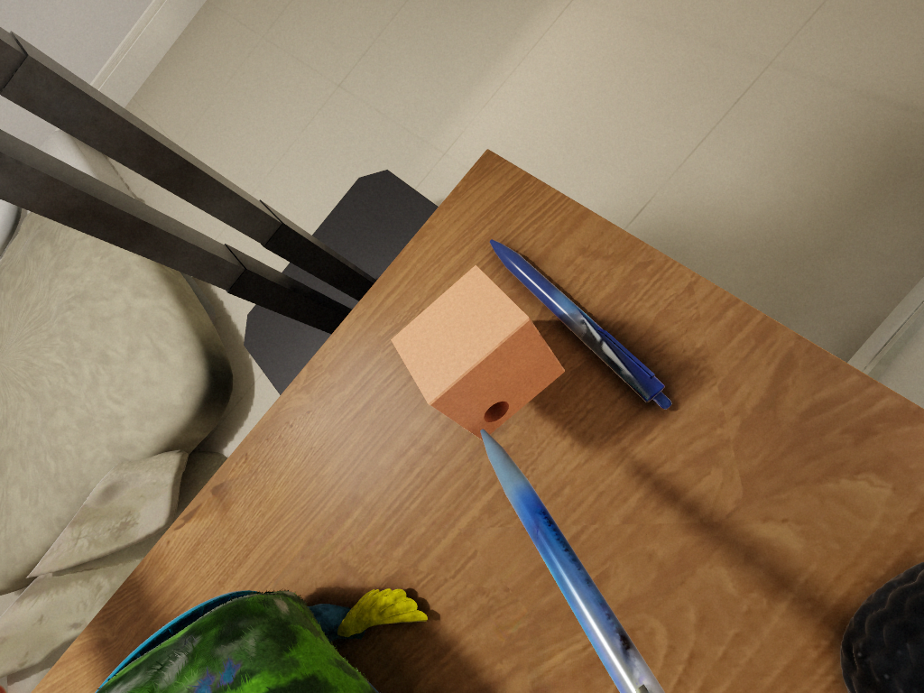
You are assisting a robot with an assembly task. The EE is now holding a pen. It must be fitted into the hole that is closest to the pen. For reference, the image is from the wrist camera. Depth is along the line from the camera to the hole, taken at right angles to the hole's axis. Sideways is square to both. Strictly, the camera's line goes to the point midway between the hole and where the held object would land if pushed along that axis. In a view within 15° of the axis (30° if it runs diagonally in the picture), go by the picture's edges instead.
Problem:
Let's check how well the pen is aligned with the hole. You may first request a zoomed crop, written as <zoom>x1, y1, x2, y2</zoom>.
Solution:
<zoom>410, 370, 550, 510</zoom>
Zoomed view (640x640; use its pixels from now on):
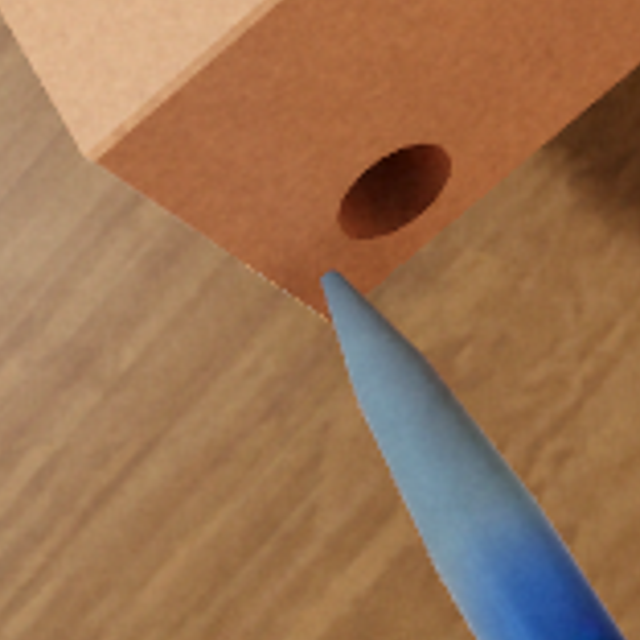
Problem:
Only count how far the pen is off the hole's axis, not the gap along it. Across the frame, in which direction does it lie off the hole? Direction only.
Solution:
left
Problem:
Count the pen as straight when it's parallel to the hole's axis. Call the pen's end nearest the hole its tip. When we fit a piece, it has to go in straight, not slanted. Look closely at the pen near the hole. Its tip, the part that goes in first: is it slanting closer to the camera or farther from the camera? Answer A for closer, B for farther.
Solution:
B
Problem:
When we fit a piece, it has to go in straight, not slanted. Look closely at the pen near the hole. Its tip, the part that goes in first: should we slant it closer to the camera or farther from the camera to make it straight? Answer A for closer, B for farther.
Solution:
A
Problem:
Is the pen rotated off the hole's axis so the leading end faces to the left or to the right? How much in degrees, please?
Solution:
right, 1.7°
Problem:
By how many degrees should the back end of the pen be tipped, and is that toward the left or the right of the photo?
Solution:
1.7°, toward the right.
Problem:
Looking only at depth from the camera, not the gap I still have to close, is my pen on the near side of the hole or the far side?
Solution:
It's on the far side.
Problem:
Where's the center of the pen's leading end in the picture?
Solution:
[330, 278]
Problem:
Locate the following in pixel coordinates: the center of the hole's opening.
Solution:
[395, 192]
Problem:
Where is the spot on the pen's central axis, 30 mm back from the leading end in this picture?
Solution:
[489, 541]
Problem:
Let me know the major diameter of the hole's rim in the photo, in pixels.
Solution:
132 px
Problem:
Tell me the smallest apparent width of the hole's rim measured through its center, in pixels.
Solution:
69 px
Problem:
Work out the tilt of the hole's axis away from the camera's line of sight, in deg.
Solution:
59.1°
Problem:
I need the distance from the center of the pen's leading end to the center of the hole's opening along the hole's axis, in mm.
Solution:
2.7 mm
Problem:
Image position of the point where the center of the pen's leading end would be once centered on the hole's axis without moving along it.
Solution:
[409, 212]
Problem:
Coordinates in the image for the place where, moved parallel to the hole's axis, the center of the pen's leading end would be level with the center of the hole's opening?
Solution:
[316, 256]
